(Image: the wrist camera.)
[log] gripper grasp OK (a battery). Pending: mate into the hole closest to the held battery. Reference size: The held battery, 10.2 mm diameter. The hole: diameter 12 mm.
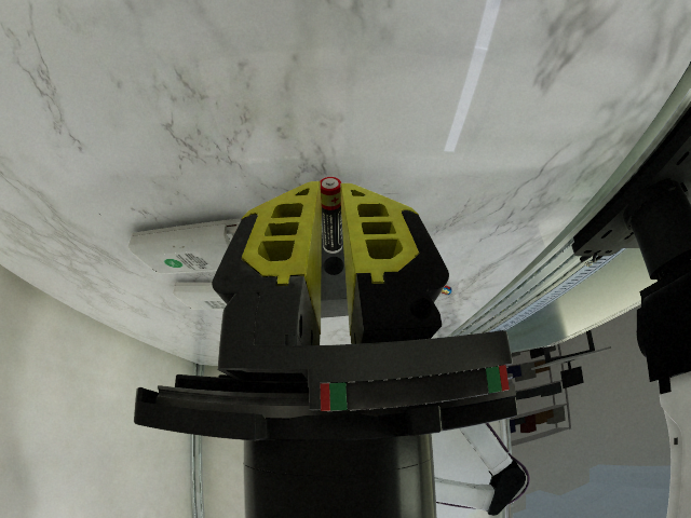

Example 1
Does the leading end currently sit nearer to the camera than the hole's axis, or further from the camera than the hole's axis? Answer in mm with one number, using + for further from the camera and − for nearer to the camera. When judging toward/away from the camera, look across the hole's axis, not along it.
1.9
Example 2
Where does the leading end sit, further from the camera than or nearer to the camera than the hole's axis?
further
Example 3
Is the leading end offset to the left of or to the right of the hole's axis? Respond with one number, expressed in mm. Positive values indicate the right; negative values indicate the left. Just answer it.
0.4
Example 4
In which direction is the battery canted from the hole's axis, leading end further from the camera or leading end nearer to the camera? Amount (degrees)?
10° nearer
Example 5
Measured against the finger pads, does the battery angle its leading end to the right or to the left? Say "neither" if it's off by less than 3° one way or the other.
neither
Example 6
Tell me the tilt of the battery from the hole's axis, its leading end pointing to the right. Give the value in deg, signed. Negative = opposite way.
-1
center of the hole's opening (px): (333, 265)
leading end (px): (333, 247)
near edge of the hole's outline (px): (334, 275)
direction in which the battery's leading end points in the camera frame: [0.00, 0.60, 0.80]
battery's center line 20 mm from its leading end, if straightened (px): (331, 226)
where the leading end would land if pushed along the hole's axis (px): (334, 262)
